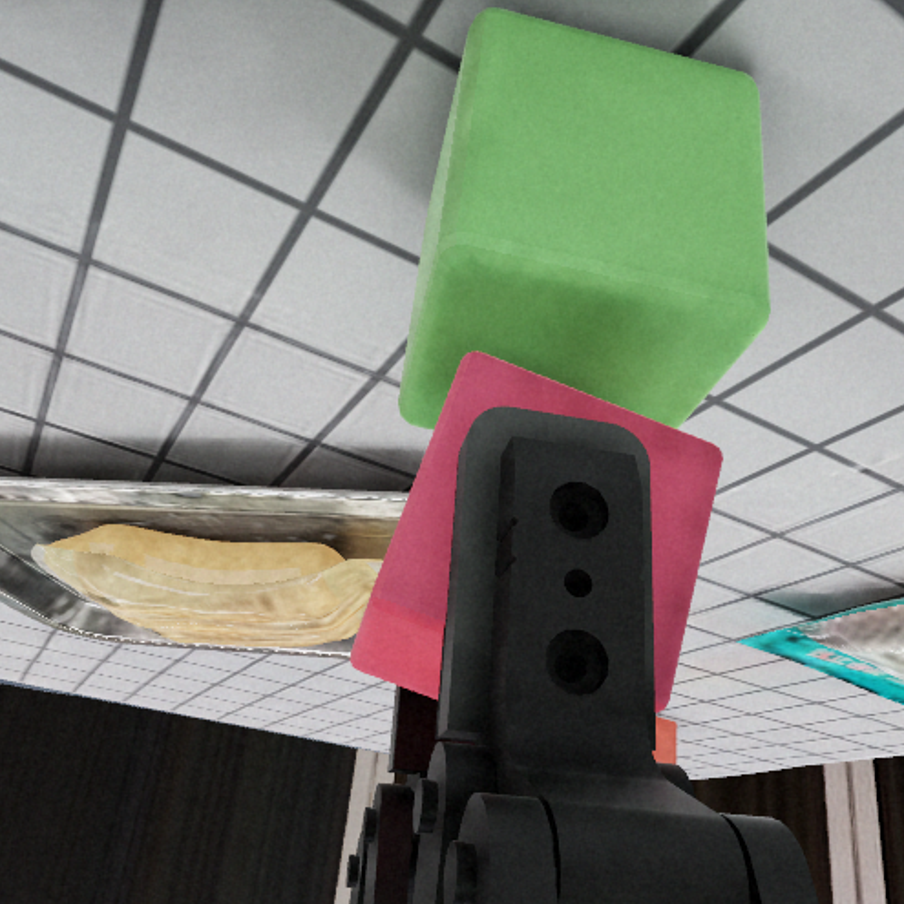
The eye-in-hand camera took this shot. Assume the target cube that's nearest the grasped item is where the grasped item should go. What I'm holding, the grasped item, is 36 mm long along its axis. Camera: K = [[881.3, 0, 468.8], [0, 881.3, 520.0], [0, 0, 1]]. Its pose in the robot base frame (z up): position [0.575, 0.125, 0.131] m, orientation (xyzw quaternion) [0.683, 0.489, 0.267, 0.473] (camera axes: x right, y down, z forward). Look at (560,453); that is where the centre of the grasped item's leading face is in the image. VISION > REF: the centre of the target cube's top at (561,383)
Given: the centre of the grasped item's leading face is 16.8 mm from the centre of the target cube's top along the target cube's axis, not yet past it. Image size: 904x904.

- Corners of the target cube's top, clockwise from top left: (446,255), (771,326), (642,473), (399,427)
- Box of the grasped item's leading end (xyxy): [426, 341, 730, 538]
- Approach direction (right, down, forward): [0.10, -0.91, 0.41]
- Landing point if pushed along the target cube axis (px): (566,357)
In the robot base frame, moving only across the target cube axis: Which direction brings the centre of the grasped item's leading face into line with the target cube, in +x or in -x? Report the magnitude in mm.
+x, 6.8 mm
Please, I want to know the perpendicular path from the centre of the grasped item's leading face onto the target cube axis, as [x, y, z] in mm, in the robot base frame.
[6.8, -2.9, 0.0]
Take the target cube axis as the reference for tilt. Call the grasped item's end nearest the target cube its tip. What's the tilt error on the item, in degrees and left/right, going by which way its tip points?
12° right
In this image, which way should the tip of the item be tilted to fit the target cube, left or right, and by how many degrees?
Left, 12 degrees
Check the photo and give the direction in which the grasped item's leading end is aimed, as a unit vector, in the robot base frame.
[0.09, 0.18, -0.98]
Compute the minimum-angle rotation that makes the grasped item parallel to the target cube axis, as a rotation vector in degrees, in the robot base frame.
[-11, 5, 0]
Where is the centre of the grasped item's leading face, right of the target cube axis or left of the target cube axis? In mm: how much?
Right, 0.5 mm
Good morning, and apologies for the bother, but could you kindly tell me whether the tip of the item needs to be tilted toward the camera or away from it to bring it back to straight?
Toward
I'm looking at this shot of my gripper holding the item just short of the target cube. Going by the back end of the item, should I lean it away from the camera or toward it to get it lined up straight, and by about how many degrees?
Away from the camera, 2°
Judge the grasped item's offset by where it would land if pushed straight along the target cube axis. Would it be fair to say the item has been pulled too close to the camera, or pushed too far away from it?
pulled
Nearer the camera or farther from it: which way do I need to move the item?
Farther from it.
